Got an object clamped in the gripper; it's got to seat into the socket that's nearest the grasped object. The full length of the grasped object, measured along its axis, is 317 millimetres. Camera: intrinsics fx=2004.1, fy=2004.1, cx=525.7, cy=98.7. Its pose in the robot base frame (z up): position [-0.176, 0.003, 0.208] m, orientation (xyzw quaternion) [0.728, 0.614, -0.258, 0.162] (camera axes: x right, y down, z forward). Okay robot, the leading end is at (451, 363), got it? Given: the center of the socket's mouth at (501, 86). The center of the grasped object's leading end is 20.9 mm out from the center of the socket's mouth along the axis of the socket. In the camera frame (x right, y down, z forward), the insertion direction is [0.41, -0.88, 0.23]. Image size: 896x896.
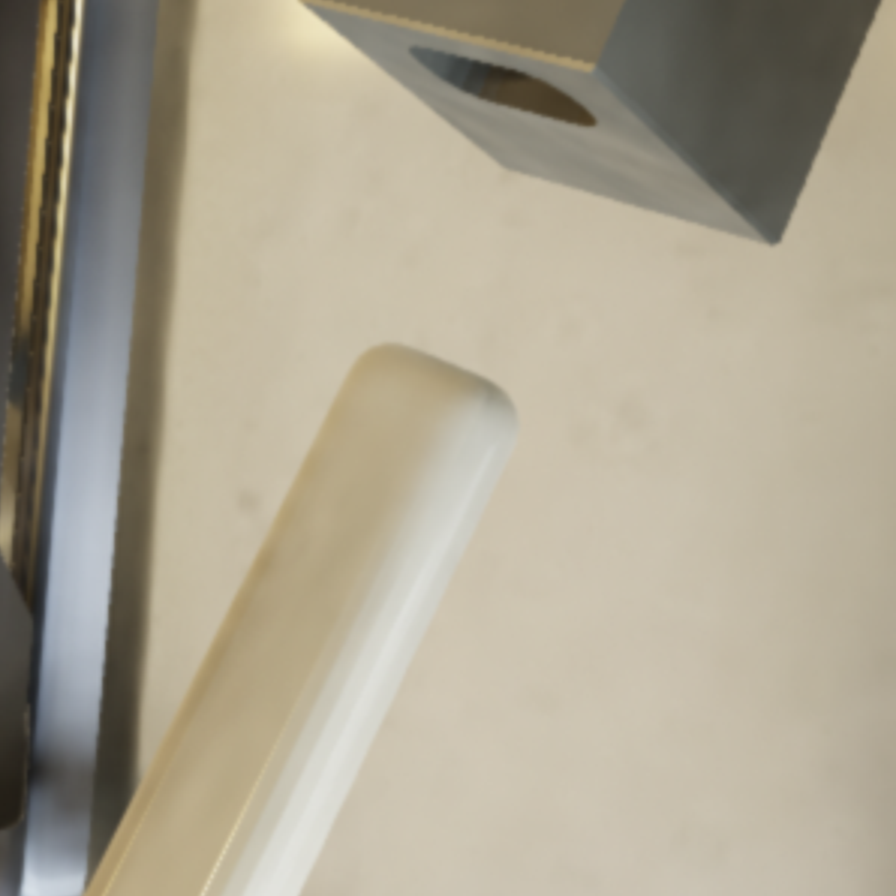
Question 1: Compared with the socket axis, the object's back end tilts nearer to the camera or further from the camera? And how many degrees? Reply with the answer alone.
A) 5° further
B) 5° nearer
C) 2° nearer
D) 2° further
D
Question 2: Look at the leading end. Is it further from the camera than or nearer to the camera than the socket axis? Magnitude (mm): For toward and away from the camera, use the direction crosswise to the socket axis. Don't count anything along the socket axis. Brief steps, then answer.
Leading end at (451, 363), socket at (501, 86)
Gap along the axis ≈ 20.9 mm
Pushed straight in, it lands at (559, 127)
Its miss has a component of 13.7 px further from the camera
Scale that way ≈ 2.86 px/mm
Offset = 13.7 / 2.86 = 4.8 mm
Final answer: further, 4.8 mm
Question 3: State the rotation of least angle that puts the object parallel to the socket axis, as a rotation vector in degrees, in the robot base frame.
[-1, 0, 2]
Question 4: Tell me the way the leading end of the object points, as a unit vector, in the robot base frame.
[-0.85, 0.40, -0.34]
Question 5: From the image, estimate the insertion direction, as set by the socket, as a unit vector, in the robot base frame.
[-0.86, 0.37, -0.35]
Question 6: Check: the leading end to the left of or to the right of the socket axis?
right
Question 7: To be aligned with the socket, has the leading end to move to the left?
yes
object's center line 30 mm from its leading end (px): (280, 726)
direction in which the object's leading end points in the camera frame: [0.42, -0.88, 0.20]
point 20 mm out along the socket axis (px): (394, 318)
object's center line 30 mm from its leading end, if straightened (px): (285, 730)
